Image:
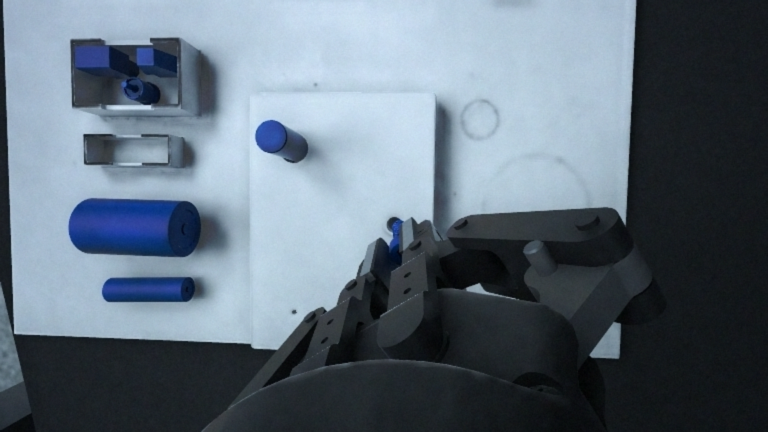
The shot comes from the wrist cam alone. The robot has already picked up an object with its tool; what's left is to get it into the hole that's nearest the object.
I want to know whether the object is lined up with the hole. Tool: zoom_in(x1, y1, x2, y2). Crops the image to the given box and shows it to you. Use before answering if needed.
zoom_in(370, 170, 470, 270)
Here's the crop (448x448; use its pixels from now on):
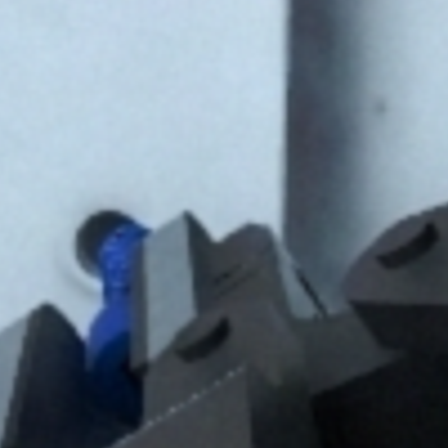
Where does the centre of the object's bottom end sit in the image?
(134, 256)
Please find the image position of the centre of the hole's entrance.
(110, 246)
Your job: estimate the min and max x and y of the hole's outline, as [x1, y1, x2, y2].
[75, 211, 146, 281]
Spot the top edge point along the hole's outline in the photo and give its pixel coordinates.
(110, 210)
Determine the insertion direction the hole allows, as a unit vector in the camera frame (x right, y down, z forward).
[0.06, -0.05, 1.00]
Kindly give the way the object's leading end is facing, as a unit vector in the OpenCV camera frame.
[-0.02, -0.43, 0.90]
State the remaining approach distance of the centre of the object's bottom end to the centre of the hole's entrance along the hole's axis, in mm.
Can't tell exactly from nearly end-on: roughly 0 to 20 mm. A side view would help.
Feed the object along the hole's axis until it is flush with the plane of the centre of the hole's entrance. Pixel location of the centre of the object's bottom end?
(137, 245)
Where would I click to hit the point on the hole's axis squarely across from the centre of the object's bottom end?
(105, 256)
